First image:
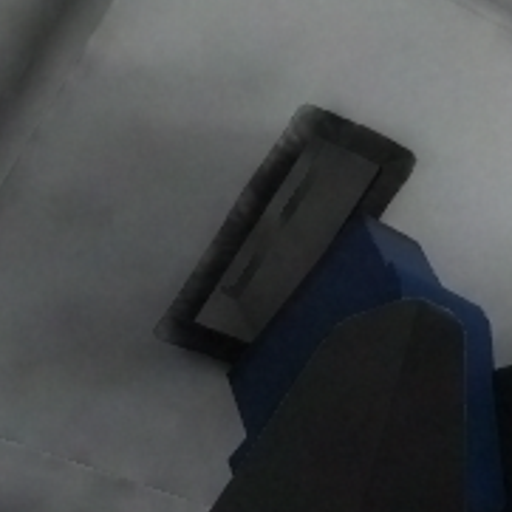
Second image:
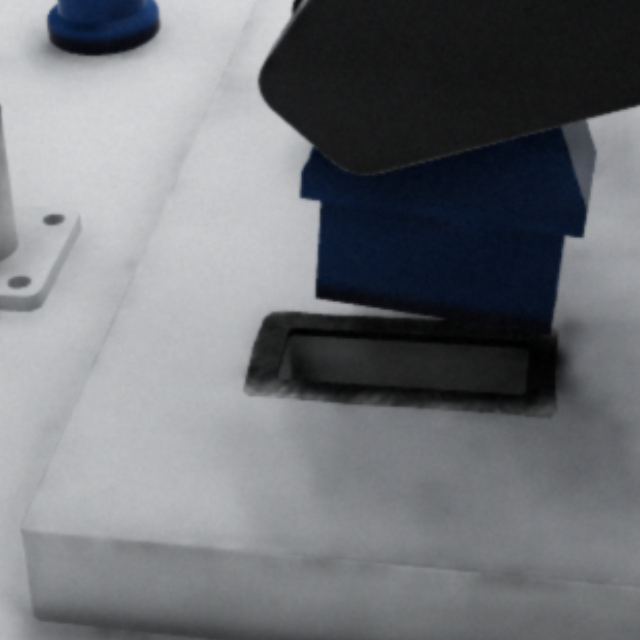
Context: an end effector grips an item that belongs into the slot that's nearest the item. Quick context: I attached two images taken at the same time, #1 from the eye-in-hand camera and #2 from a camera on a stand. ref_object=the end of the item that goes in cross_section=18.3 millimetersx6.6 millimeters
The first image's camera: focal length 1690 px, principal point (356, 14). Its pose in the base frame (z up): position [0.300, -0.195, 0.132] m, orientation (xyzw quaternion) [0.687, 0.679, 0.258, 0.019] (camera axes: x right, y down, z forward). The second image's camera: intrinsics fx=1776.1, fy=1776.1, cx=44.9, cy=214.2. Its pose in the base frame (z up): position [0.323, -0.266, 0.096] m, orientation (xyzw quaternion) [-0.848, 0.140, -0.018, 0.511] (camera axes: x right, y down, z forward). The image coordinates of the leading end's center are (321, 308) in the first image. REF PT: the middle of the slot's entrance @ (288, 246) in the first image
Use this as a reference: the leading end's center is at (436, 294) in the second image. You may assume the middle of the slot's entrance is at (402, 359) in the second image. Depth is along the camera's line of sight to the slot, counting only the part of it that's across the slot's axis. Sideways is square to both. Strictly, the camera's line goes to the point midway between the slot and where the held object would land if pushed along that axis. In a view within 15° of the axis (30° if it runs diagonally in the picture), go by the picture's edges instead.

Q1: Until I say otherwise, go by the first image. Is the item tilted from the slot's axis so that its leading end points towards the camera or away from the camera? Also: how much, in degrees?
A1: Towards, 2°
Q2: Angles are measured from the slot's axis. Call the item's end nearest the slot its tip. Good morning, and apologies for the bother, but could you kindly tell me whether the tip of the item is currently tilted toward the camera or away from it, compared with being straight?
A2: Toward
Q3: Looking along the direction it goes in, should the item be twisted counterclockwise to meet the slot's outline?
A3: Yes.
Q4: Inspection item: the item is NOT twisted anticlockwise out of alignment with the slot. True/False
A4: True
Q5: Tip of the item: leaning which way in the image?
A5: Right
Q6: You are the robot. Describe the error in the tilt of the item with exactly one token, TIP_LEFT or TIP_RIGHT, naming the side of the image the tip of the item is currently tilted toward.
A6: TIP_RIGHT
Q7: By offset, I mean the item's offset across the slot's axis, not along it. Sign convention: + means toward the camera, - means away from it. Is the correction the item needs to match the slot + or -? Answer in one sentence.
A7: The correction is +.
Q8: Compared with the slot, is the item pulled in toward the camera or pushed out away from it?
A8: Pushed out
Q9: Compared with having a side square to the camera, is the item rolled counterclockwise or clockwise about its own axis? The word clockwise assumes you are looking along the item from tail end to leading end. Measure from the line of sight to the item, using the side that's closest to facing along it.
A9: Counterclockwise
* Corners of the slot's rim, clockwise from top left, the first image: (313, 133), (386, 167), (264, 353), (190, 324)
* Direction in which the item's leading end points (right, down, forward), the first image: [-0.27, -0.45, 0.85]
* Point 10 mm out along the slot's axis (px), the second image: (400, 251)
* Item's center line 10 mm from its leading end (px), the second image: (447, 185)
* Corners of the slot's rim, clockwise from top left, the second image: (288, 326), (530, 340), (526, 395), (273, 379)
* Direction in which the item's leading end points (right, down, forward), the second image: [0.03, 0.86, 0.51]
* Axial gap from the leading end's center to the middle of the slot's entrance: 4.1 mm
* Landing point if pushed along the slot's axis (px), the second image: (436, 337)
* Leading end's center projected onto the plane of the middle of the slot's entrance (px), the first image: (306, 282)
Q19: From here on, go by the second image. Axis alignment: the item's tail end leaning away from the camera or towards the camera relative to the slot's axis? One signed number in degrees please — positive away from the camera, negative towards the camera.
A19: -1
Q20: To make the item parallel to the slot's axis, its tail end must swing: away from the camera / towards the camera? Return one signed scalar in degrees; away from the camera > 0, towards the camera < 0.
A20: 1
